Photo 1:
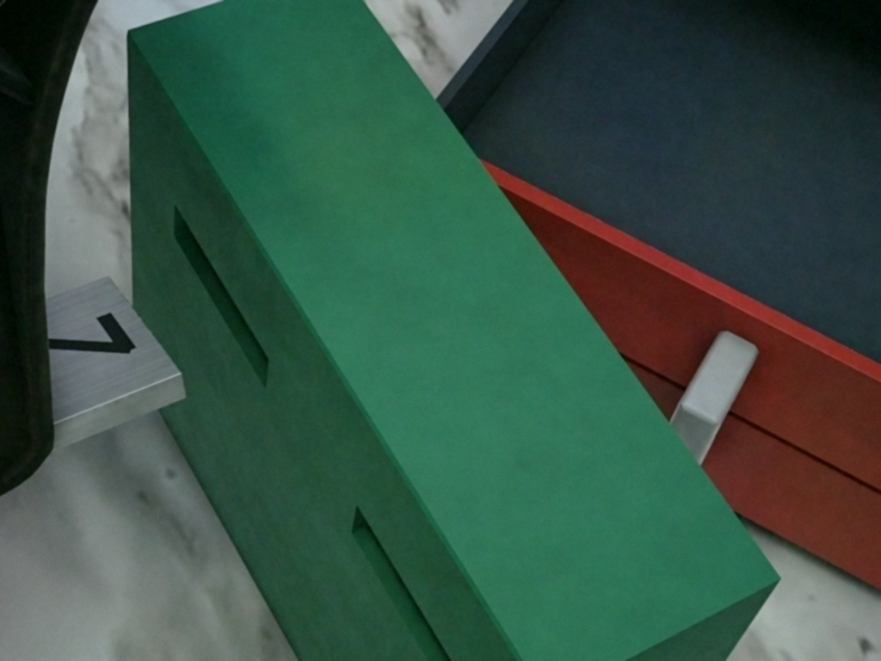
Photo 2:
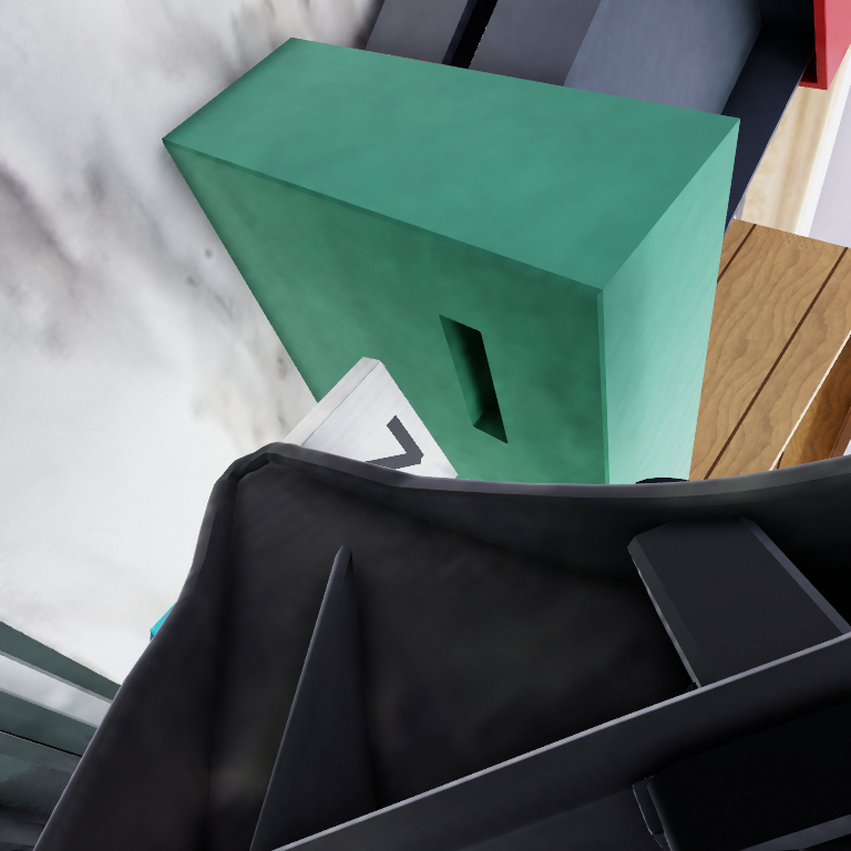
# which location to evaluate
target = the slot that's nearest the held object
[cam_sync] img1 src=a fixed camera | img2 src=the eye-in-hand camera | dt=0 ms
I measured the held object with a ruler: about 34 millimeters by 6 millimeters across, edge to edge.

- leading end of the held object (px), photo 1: (146, 334)
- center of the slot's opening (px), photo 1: (219, 295)
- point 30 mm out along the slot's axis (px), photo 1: (65, 354)
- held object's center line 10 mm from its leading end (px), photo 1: (95, 354)
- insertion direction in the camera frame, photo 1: [0.85, -0.35, 0.38]
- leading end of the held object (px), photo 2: (413, 418)
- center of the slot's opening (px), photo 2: (476, 384)
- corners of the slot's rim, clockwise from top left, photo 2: (438, 313), (480, 331), (508, 444), (473, 426)
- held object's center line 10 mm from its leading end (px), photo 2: (382, 453)
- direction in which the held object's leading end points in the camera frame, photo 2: [0.62, -0.71, 0.34]
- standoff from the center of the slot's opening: 14 mm
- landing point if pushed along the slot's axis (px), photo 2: (454, 371)
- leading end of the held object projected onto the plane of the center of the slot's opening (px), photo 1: (215, 308)
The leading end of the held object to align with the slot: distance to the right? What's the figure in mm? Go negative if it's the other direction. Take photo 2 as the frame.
+5
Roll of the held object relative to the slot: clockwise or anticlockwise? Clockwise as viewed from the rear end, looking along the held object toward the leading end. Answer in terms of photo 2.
anticlockwise
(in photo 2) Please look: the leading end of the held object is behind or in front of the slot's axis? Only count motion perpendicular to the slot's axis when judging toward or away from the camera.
behind
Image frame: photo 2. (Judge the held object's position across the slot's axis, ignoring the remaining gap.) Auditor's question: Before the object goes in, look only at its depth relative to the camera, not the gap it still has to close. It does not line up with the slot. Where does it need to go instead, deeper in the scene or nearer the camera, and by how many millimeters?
Nearer the camera, 2 mm
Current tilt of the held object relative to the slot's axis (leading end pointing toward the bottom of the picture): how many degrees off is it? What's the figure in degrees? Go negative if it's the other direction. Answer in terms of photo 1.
+0.1
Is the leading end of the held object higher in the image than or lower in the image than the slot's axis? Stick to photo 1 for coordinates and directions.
lower
